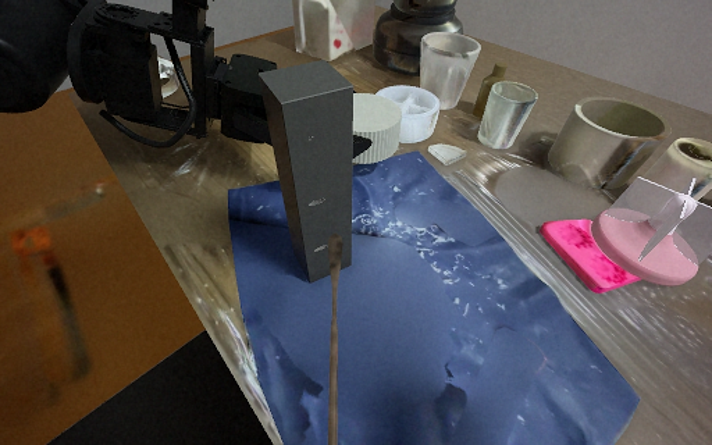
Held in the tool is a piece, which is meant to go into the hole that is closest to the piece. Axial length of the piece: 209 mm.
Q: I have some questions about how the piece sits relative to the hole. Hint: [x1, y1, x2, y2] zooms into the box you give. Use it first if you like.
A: [270, 160, 410, 300]
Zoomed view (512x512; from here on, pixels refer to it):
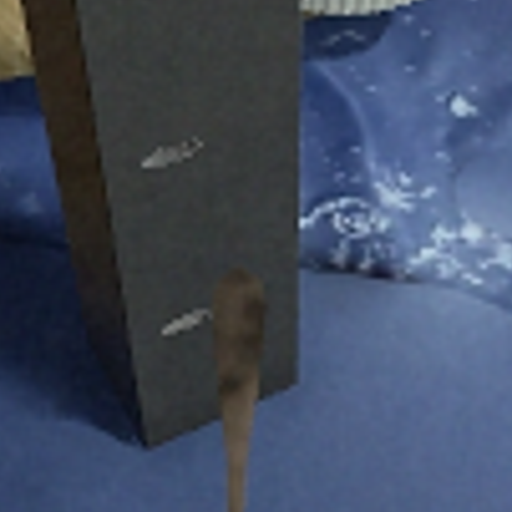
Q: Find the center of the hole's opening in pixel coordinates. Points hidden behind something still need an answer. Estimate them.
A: (171, 154)
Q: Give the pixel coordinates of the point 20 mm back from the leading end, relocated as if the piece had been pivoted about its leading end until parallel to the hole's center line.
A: (291, 346)
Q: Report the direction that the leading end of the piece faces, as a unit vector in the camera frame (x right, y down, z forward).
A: [-0.03, -0.73, 0.68]
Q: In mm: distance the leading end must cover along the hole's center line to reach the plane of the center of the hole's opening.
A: 30 mm
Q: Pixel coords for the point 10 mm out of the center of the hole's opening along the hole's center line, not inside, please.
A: (193, 186)
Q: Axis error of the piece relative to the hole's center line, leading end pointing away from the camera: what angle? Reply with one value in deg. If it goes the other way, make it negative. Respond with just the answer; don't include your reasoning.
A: 10
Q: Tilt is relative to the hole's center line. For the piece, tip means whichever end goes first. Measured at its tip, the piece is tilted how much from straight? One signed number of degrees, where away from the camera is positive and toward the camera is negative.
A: +10°
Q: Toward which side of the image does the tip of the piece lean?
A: Right
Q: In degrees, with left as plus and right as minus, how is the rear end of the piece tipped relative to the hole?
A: +25°
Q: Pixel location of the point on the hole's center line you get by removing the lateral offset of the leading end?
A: (240, 258)
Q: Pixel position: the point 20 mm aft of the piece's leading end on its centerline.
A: (238, 355)
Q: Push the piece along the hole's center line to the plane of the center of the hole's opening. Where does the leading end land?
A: (170, 162)
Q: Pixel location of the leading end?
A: (239, 267)
